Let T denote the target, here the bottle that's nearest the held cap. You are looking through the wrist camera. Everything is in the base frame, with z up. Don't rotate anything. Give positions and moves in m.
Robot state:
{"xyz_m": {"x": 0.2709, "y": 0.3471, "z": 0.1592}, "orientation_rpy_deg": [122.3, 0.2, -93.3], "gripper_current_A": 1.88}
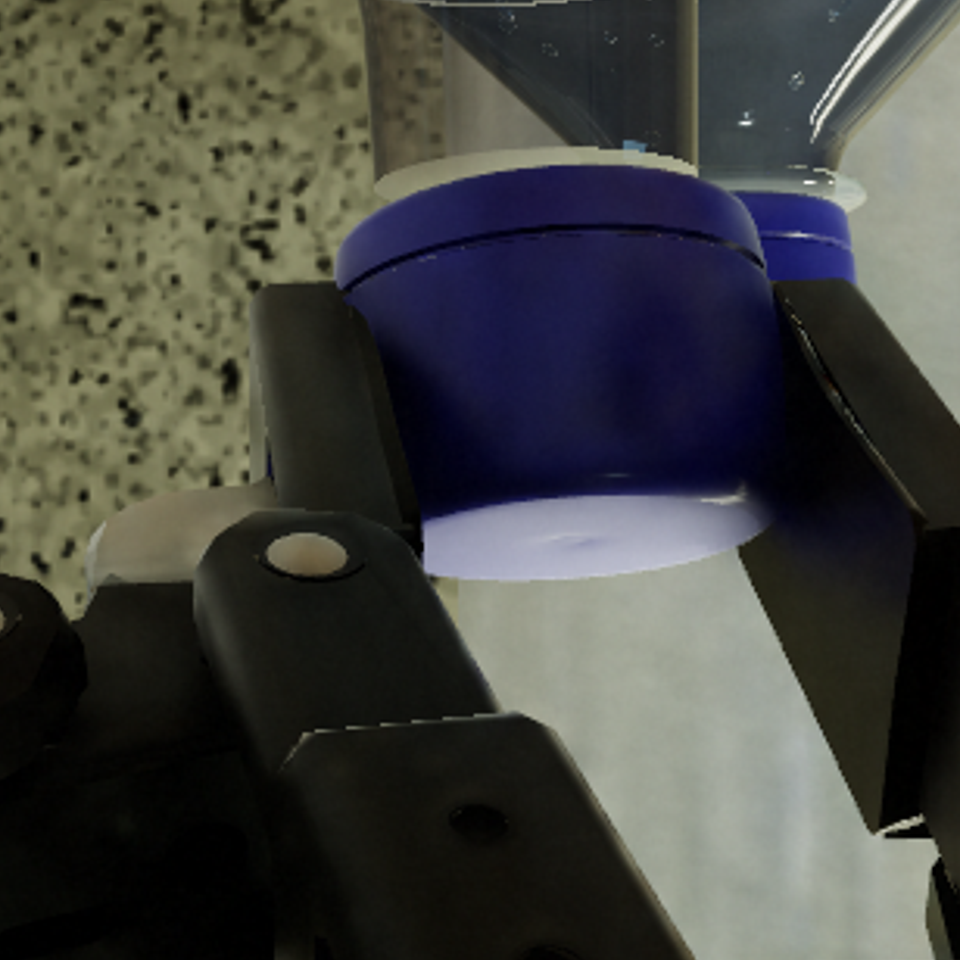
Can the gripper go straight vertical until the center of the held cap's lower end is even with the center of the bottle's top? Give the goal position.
{"x": 0.2709, "y": 0.3471, "z": 0.1547}

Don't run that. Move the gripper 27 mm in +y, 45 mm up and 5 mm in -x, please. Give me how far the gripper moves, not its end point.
{"x": -0.0050, "y": 0.0270, "z": 0.0450}
